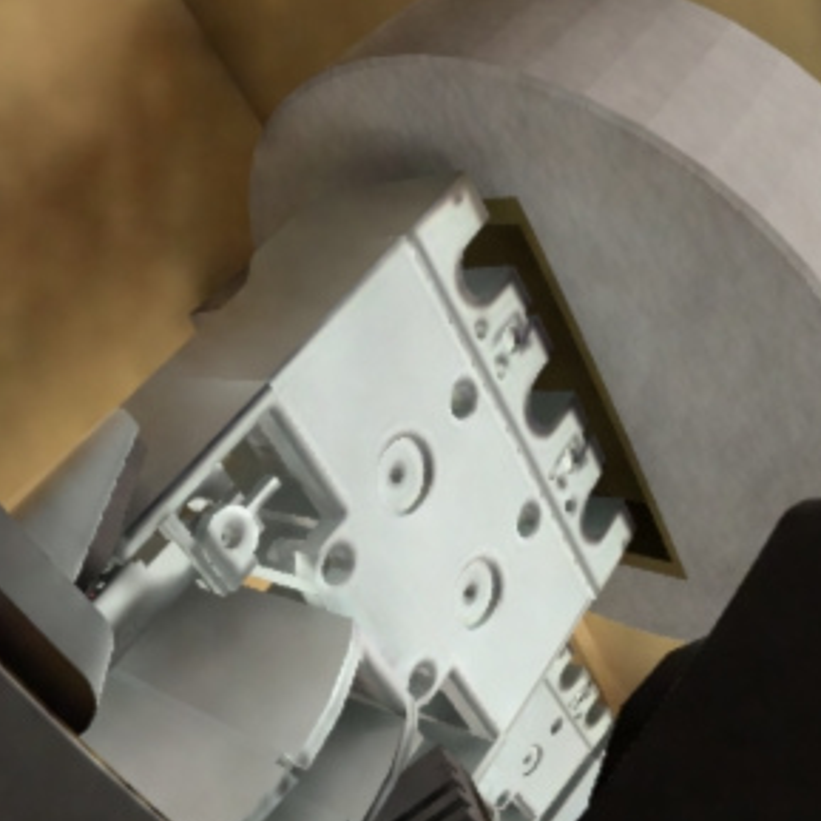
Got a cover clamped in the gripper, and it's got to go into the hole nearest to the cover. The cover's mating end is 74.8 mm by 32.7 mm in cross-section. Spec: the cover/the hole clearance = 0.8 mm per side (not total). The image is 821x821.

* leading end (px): [485, 369]
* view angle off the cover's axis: 54°
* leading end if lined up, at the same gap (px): [518, 421]
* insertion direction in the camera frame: [0.66, -0.60, 0.45]
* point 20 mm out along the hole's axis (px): [465, 484]
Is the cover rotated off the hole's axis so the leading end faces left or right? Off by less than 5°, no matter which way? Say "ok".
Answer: ok
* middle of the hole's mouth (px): [531, 404]
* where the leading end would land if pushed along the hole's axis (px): [499, 353]
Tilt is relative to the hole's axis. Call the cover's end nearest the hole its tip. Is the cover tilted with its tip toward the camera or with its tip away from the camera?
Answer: It's tilted 5° with its tip away from the camera.
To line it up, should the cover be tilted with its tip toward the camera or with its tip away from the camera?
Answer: Tilt it 5° with its tip toward the camera.
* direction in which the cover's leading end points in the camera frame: [0.60, -0.59, 0.54]
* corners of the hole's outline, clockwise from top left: [371, 229], [519, 223], [673, 563], [537, 529]
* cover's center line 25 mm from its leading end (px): [405, 473]
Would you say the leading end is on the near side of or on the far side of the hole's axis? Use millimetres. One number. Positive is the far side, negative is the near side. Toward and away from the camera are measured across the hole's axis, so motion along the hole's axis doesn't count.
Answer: -6
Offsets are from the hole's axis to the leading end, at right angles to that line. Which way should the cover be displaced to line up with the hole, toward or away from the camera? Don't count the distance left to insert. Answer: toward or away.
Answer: away
